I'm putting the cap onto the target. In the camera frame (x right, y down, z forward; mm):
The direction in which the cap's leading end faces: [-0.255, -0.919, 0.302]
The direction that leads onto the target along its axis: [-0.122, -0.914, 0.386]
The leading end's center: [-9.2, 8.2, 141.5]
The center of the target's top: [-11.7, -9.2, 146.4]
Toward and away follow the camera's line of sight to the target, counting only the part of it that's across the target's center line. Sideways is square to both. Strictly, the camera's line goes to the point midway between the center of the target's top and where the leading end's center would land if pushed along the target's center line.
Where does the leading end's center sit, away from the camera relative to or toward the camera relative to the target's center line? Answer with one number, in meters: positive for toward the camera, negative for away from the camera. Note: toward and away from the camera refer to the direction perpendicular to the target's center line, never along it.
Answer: -0.0022
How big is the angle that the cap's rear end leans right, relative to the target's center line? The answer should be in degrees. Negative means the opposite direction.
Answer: 8
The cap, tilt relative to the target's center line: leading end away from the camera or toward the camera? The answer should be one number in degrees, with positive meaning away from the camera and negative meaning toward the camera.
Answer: -4
